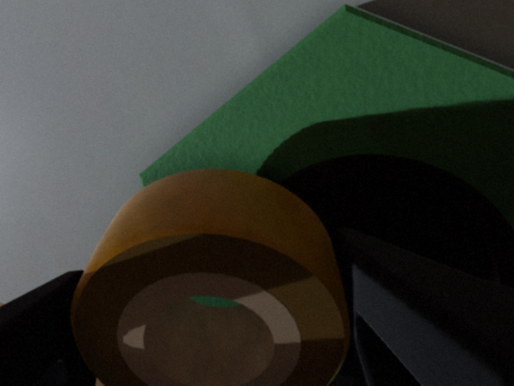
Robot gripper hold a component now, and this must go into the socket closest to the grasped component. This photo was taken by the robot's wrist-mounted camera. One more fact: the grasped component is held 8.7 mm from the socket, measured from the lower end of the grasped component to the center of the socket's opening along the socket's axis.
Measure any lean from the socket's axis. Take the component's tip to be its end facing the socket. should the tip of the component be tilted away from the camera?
yes
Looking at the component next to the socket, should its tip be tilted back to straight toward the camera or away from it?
Its tip should be tilted back away from the camera.
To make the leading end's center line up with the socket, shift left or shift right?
right
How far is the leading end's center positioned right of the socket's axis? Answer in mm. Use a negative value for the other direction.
-27.8
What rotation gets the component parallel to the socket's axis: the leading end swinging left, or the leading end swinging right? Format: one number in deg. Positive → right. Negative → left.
16
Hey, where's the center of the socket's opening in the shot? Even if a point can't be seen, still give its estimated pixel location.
(369, 287)
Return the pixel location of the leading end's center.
(219, 267)
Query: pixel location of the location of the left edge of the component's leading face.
(105, 244)
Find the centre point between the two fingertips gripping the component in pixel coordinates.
(212, 280)
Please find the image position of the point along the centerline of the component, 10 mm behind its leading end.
(214, 305)
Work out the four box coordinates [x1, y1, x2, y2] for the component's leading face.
[106, 165, 333, 347]
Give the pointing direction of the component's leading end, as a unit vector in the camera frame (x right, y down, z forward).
[0.04, -0.48, 0.88]
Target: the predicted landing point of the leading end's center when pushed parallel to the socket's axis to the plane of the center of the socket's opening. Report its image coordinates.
(233, 246)
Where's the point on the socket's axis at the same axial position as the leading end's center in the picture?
(367, 315)
